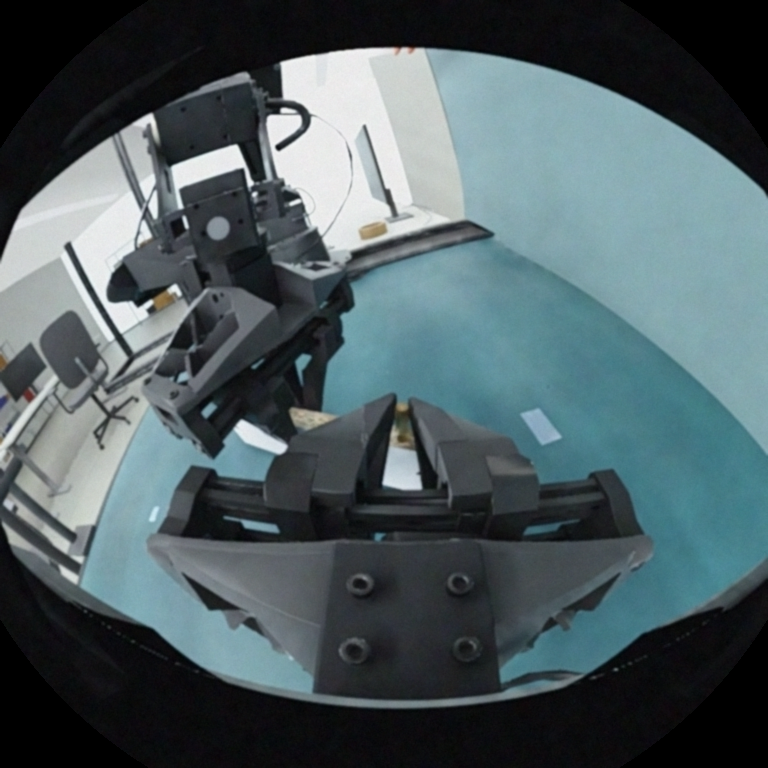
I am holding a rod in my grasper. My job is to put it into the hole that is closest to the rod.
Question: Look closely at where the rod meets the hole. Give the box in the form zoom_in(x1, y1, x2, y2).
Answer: zoom_in(350, 380, 450, 480)
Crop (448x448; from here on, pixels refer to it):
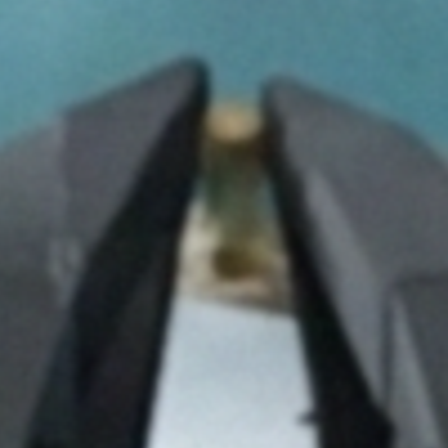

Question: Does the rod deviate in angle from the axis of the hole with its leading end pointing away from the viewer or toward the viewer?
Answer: Away

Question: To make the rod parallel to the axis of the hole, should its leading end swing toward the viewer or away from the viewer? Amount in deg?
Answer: 14.0 deg toward

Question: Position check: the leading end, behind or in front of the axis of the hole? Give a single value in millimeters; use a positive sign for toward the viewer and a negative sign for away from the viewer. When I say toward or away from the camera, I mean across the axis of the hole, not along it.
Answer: -1.8
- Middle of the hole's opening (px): (238, 259)
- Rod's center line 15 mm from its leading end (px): (233, 164)
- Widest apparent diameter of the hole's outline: 63 px
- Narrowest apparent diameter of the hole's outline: 46 px
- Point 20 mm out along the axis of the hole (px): (200, 155)
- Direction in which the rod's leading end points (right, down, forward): [0.03, 0.63, 0.78]
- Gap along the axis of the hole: 4.2 mm
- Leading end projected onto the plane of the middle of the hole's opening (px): (238, 248)
